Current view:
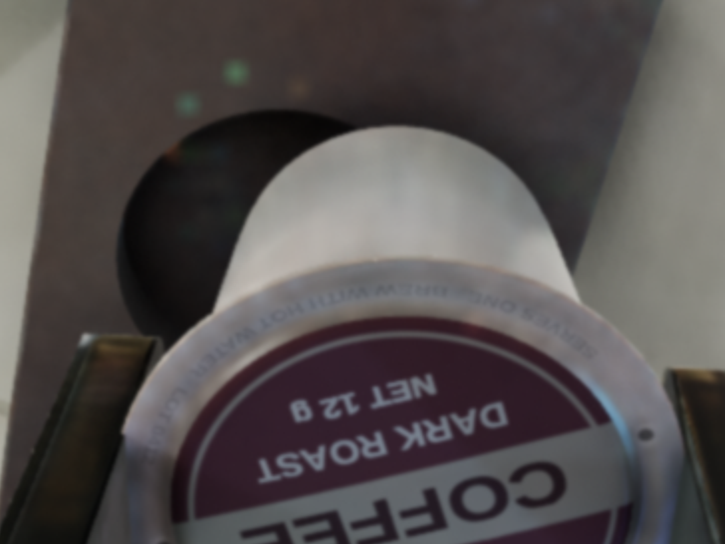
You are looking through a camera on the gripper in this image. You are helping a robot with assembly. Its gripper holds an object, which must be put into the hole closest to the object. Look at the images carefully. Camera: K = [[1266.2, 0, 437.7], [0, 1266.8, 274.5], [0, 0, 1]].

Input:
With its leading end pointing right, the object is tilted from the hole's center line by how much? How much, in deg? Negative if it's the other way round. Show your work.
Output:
Leading end at (396, 266)
30 mm back along its center line: (400, 410)
If it were straight, that would be at (433, 393)
The difference has a component of 35.1 px left
At about 10.09 px/mm, that's 35.1 / 10.09 = 3.5 mm
Its back end leans asin(3.5 / 30) = 7° that way, so its leading end points right
=> 7
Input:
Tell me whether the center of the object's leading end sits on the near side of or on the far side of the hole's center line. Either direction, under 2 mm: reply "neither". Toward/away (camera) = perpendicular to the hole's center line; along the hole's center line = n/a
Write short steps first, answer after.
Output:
Leading end at (396, 266), hole at (279, 262)
Gap along the axis ≈ 8.6 mm
Pushed straight in, it lands at (388, 237)
Its miss has a component of 4.5 px to the near side
Scale that way ≈ 7.24 px/mm
Offset = 4.5 / 7.24 = 0.6 mm
=> neither
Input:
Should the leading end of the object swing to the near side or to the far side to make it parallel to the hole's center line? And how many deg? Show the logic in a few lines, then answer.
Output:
Leading end at (396, 266)
30 mm back along its center line: (400, 410)
If it were straight, that would be at (433, 393)
The difference has a component of 11.8 px to the far side
At about 8.62 px/mm, that's 11.8 / 8.62 = 1.4 mm
Its back end leans asin(1.4 / 30) = 3° that way, so its leading end points to the near side
=> far side, 3°
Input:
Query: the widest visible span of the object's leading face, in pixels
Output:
310 px
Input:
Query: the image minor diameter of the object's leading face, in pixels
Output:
272 px
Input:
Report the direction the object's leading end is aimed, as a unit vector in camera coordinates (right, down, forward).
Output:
[-0.04, -0.48, 0.87]
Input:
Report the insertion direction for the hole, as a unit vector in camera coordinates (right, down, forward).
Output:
[-0.15, -0.43, 0.89]
